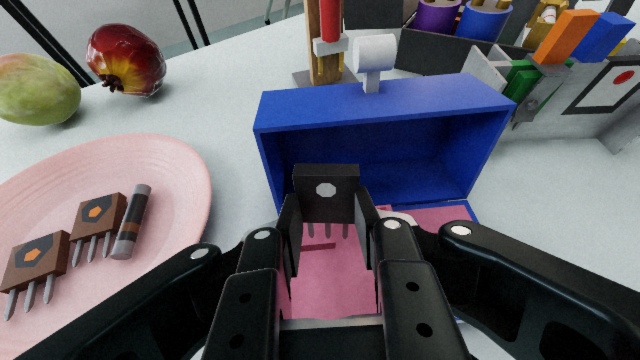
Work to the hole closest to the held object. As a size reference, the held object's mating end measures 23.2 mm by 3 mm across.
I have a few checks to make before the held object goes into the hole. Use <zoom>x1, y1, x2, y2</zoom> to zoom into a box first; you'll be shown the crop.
<zoom>270, 130, 410, 270</zoom>
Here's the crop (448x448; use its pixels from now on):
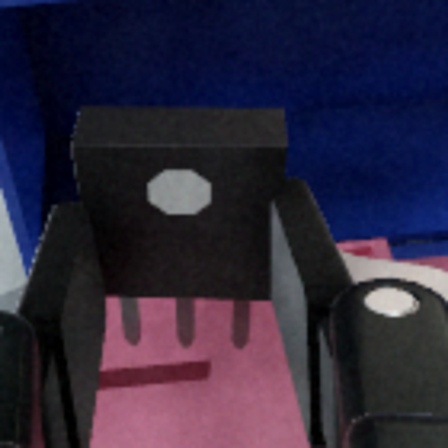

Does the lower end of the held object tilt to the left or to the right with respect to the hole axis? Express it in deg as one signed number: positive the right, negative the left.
-1.5

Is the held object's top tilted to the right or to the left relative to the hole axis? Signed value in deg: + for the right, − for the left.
+1.5

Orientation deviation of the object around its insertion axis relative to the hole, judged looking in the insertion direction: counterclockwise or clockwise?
clockwise

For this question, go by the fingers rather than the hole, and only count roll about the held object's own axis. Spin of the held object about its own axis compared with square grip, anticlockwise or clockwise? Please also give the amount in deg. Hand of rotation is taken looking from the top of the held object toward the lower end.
clockwise, 5.6 degrees

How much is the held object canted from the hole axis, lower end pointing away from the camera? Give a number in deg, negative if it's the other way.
-11.2

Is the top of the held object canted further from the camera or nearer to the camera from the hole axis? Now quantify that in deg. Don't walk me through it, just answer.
further, 11.2 degrees

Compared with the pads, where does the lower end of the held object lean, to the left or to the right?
left

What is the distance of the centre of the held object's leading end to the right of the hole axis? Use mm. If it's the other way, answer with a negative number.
+7.7
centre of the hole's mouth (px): [150, 375]
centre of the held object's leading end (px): [186, 346]
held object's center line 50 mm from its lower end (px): [180, 146]
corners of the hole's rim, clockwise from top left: [89, 371], [209, 359], [212, 379], [89, 391]
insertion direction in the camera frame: [0.05, 0.60, 0.80]
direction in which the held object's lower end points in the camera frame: [0.04, 0.75, 0.67]
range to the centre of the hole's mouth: 15.9 cm
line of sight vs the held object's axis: 34.3 degrees
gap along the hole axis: 13.0 mm
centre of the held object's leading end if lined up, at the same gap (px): [146, 349]
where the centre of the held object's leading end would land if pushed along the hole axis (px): [188, 371]
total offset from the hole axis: 7.7 mm
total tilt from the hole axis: 11.3 degrees
